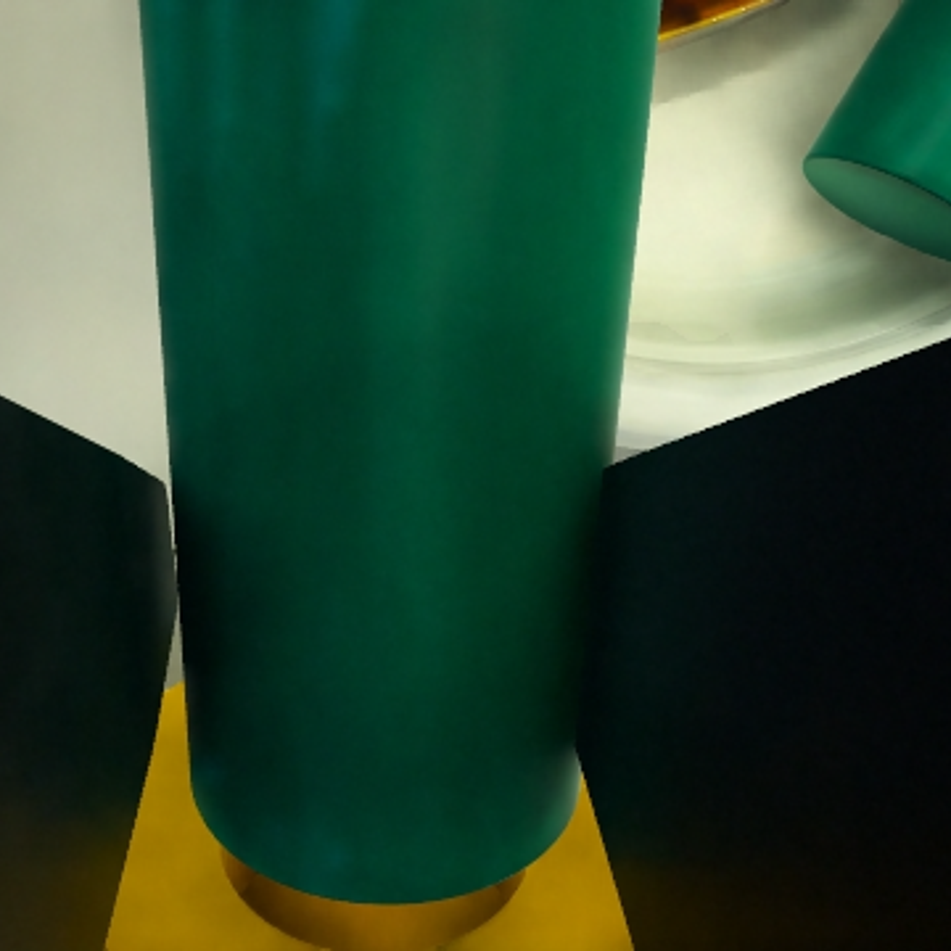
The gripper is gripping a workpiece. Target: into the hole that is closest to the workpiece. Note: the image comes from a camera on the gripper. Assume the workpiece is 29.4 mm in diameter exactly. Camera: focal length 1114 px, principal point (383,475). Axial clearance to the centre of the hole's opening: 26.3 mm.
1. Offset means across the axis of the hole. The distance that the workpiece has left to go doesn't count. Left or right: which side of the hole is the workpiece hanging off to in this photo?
right

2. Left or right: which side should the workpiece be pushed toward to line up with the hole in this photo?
left

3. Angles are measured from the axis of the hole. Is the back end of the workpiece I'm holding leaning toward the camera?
No.

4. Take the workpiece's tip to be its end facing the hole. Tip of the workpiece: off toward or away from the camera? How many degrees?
Toward, 3°

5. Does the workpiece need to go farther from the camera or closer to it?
Farther from the camera, by 20.9 mm.

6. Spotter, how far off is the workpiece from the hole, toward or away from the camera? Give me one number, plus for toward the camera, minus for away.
+20.9 mm

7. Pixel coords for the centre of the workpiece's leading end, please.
(385,765)

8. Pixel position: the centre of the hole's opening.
(375,825)

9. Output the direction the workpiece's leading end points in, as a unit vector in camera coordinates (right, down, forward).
[-0.01, 0.92, 0.39]

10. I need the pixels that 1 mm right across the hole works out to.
9.6

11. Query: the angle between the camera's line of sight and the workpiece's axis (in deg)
52 degrees

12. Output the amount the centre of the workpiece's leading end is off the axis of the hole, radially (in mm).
20.9 mm
